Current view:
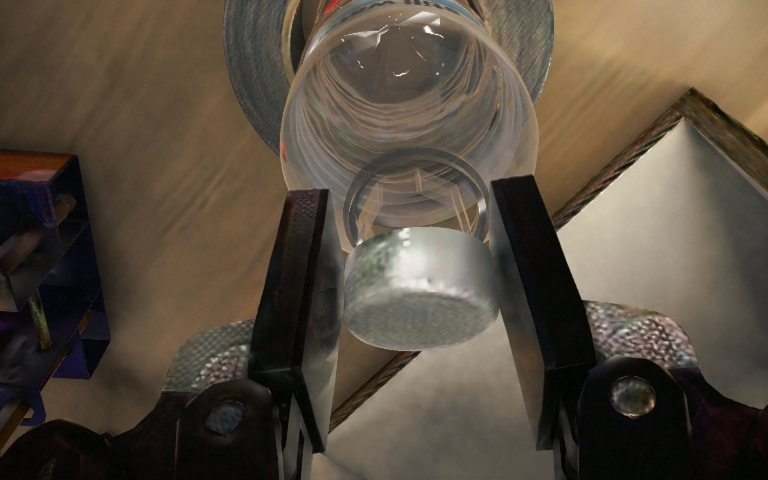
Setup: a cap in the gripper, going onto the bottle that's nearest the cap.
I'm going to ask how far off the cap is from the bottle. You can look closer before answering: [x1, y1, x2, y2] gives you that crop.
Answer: [260, 100, 530, 370]
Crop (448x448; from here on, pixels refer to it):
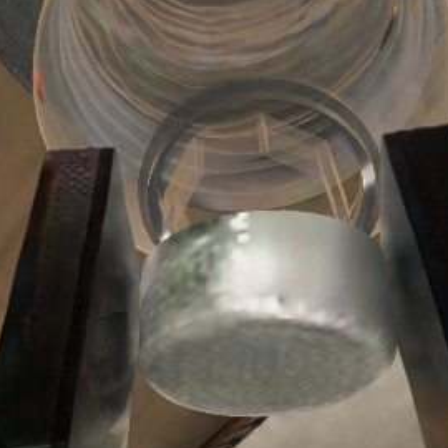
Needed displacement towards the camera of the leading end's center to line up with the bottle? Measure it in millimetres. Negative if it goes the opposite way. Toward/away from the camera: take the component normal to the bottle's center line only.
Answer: 0.2
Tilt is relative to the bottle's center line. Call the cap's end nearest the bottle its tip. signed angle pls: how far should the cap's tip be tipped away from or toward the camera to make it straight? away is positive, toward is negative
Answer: +29°
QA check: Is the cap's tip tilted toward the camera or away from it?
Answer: The tip is tilted 29° toward the camera.
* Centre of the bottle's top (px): (257, 230)
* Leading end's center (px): (262, 276)
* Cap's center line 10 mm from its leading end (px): (269, 364)
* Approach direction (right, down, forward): [-0.01, -0.51, 0.86]
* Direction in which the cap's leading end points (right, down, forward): [-0.05, -0.86, 0.51]
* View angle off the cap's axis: 62°
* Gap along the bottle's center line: 9.0 mm
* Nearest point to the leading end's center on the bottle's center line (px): (261, 274)
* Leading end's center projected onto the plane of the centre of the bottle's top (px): (258, 231)
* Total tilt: 29°
